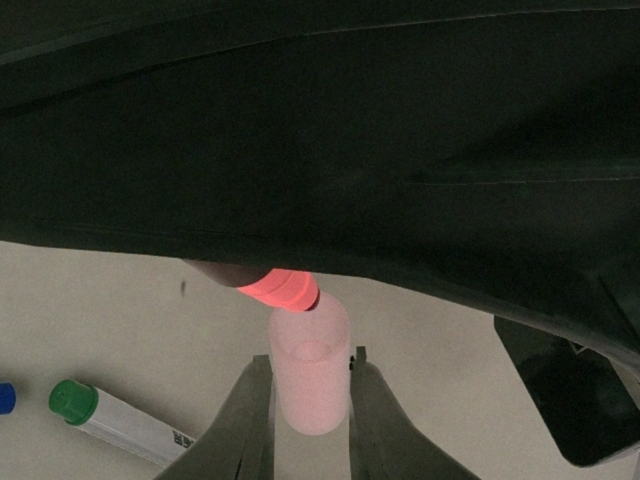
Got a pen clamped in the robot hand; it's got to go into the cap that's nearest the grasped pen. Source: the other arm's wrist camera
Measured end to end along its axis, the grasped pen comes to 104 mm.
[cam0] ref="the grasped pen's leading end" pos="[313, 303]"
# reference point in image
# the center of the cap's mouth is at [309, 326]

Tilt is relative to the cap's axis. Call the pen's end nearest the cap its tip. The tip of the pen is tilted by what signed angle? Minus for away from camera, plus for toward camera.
-6°
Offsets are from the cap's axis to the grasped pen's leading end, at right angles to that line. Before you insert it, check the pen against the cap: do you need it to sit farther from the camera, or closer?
Closer
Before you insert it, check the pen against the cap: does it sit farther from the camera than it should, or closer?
Farther
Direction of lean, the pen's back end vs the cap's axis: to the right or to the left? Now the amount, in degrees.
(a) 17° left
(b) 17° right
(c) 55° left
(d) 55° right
a
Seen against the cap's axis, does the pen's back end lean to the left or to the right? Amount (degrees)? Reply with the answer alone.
Left, 17°
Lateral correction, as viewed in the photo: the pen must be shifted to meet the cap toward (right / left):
Left
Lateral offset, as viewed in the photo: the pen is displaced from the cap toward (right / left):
Right
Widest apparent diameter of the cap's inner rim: 70 px
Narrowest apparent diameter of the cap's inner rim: 65 px
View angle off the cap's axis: 22°
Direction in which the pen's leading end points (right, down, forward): [0.30, 0.35, 0.89]
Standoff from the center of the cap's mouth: 3.8 mm
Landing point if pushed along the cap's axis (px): [313, 313]
